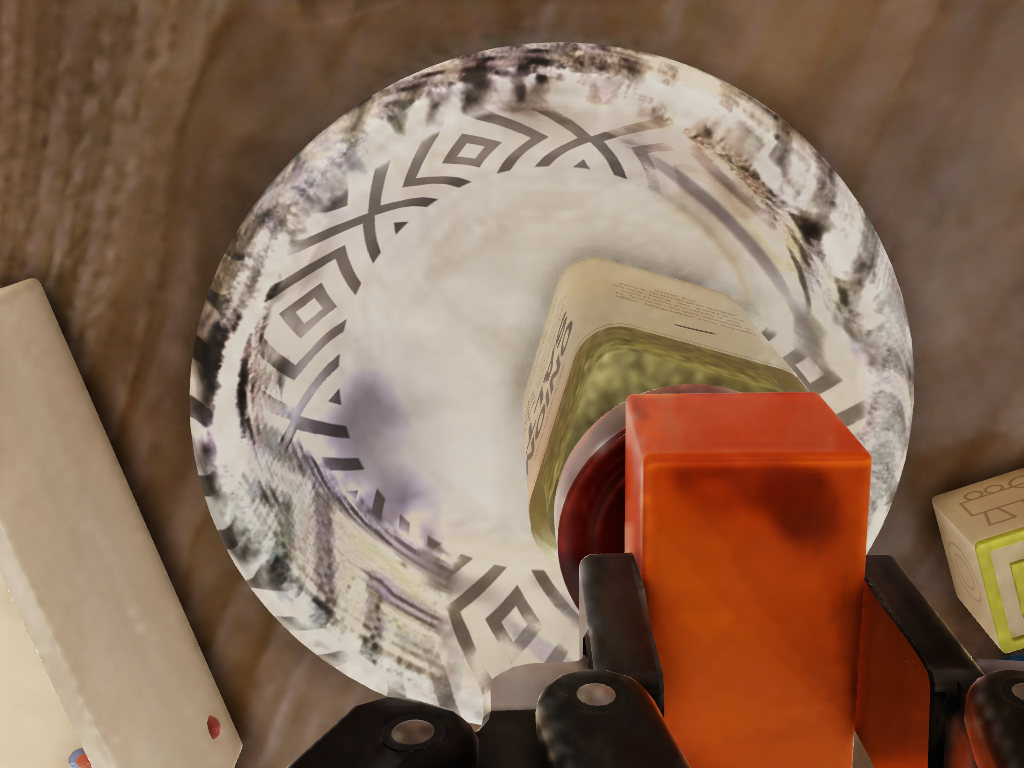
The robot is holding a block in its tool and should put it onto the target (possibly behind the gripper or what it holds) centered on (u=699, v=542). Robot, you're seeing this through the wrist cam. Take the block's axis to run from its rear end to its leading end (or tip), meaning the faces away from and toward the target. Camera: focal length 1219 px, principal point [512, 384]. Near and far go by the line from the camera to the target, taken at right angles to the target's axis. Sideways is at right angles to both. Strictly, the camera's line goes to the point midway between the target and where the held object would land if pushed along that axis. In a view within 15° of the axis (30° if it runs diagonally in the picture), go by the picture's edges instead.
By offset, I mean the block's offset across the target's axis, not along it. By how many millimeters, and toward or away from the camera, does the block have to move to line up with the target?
5.9 mm toward the camera.
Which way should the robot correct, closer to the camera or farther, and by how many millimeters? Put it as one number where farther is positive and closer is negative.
-5.9 mm
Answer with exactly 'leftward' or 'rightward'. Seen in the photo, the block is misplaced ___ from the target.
rightward
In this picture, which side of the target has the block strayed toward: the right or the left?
It has strayed toward the right.
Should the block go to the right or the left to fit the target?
It should go to the left.
